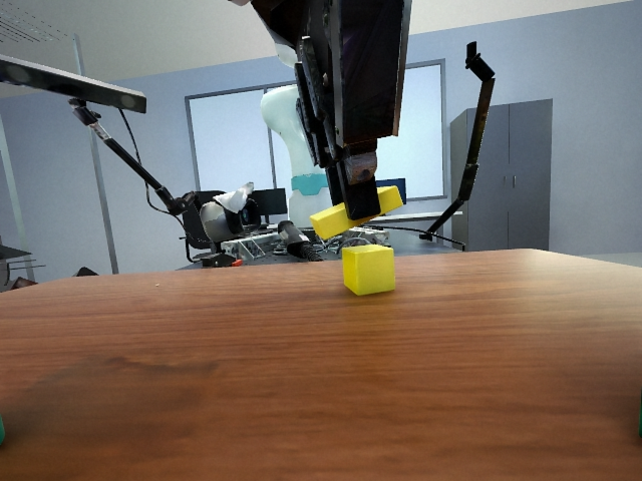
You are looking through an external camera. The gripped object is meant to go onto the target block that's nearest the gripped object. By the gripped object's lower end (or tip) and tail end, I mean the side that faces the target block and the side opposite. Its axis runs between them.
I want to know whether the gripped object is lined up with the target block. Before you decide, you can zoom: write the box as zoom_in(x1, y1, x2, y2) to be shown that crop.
zoom_in(280, 140, 440, 300)
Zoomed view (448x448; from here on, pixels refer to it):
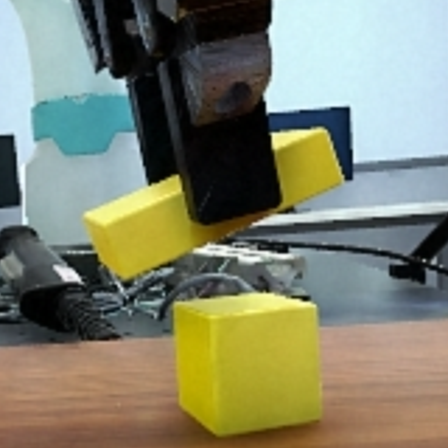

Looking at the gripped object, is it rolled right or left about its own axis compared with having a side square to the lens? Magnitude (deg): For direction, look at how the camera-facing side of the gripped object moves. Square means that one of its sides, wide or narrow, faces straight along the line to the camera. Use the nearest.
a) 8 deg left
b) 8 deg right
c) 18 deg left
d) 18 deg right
d

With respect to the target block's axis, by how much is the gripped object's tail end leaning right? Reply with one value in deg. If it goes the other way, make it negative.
-15

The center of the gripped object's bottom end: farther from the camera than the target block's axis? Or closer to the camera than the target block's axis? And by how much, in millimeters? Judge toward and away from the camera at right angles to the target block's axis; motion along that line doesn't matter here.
Can't tell exactly from this view: somewhere between 7.0 mm closer and 14.0 mm farther. I'd look again from closer, or from another side.

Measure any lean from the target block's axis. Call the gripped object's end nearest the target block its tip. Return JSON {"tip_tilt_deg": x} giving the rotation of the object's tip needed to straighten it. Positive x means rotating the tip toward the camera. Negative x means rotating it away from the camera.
{"tip_tilt_deg": 12}

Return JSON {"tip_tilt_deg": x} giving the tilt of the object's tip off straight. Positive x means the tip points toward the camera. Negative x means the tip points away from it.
{"tip_tilt_deg": -12}

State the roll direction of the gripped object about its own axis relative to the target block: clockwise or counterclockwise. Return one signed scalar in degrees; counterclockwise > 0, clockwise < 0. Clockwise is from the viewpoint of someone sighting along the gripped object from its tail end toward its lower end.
-2

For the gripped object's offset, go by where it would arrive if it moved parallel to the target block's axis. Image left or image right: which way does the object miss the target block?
Image left

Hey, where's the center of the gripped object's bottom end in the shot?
x=216, y=226

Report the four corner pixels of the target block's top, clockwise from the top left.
x=170, y=301, x=267, y=291, x=321, y=302, x=208, y=315

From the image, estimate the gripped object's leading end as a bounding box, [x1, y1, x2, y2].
[100, 180, 346, 282]

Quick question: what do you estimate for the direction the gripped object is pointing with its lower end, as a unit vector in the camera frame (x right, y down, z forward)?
[0.36, 0.90, 0.24]

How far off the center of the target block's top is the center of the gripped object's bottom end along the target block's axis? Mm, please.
20.1 mm

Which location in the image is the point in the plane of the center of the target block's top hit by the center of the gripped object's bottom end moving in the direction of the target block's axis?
x=221, y=302

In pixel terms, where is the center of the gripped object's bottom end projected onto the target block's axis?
x=236, y=224

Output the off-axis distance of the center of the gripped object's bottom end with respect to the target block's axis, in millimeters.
5.1

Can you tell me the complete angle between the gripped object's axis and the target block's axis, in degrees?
19
